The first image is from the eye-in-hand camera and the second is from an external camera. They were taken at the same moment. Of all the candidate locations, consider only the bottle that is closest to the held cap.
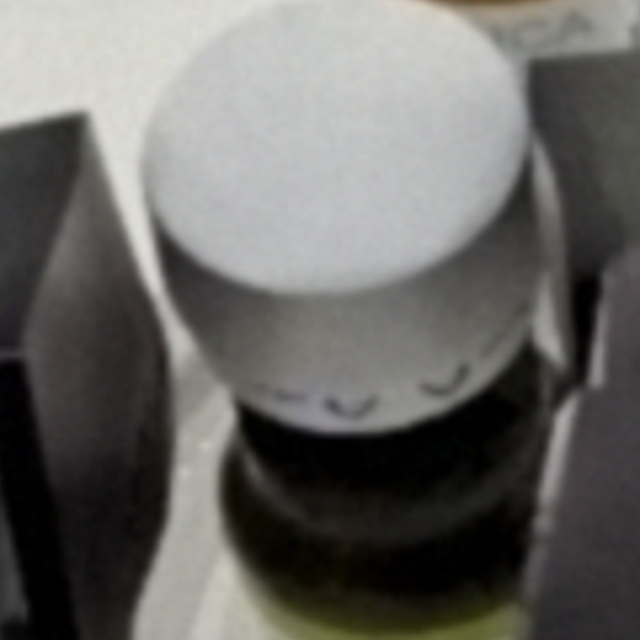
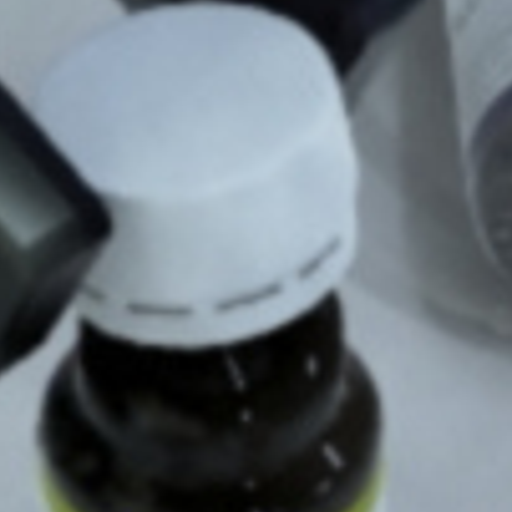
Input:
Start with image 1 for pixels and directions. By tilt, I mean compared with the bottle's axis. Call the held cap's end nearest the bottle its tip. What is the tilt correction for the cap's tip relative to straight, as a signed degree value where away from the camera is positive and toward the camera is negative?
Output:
-9°
